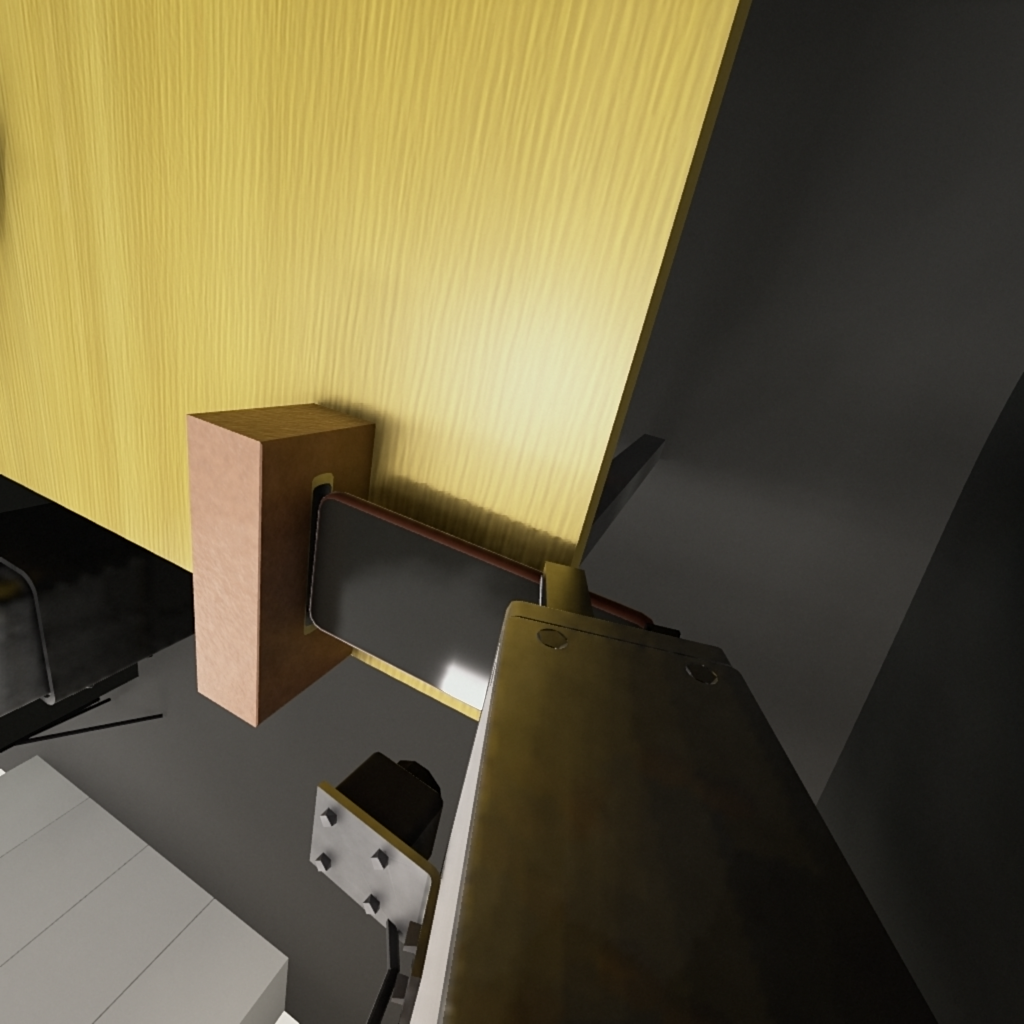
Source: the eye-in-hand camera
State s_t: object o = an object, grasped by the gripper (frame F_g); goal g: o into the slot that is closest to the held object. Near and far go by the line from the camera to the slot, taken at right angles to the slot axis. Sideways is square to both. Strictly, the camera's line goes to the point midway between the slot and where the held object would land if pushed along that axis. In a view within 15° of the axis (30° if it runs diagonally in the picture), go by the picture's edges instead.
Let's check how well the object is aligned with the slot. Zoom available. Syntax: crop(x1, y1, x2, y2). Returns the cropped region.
crop(260, 390, 560, 690)
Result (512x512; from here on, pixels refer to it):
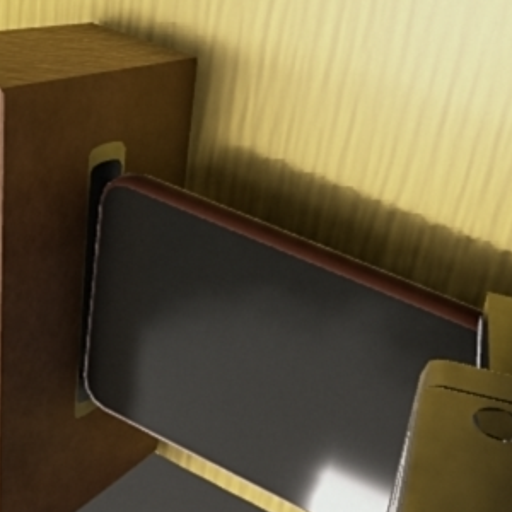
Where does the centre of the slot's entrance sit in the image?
(99, 286)
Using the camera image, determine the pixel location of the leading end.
(99, 285)
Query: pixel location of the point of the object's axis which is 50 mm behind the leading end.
(248, 354)
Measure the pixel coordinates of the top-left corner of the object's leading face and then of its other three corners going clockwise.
(99, 182), (120, 175), (100, 376), (80, 388)
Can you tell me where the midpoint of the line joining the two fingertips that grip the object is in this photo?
(475, 459)
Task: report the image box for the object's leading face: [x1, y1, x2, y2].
[80, 175, 120, 388]
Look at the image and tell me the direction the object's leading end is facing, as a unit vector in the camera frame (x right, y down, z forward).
[-0.90, -0.34, 0.27]
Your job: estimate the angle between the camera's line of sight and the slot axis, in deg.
54.1°
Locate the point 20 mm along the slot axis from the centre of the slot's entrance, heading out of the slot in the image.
(154, 311)
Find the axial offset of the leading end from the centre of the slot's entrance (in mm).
2.0 mm
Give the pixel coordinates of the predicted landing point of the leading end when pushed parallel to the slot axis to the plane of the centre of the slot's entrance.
(94, 283)
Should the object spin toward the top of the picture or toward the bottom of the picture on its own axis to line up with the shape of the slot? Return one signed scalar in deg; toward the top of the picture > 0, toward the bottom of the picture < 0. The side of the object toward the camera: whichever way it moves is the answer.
-0.5
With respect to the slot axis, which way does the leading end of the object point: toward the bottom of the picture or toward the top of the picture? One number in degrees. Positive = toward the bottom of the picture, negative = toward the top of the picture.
-0.2
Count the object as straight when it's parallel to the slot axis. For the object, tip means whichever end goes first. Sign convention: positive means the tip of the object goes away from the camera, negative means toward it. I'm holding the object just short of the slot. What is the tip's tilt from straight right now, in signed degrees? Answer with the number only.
-2.0
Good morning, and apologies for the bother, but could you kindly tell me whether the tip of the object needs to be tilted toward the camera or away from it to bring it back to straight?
Away
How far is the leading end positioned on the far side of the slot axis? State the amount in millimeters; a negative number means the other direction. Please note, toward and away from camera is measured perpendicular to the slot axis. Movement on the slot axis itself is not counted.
-2.6
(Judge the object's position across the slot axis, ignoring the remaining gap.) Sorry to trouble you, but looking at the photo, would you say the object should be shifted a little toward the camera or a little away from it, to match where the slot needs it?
away
